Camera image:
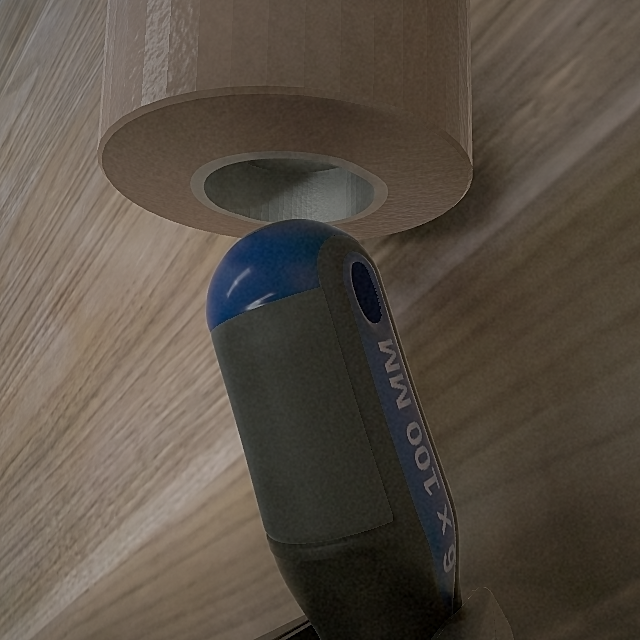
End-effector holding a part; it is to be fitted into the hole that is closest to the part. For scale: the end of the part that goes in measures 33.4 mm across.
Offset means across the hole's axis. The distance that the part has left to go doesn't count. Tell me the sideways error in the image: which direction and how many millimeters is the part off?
Left, 3.1 mm
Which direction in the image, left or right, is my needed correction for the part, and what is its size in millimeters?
Right, 3.1 mm
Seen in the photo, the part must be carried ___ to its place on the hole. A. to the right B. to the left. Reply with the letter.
A
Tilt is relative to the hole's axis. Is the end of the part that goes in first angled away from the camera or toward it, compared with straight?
away
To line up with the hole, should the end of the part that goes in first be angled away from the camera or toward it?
toward
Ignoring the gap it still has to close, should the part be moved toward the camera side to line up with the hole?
No
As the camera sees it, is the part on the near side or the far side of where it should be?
the near side
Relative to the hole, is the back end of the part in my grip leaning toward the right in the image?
Yes
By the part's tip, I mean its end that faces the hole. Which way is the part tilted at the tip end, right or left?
Left
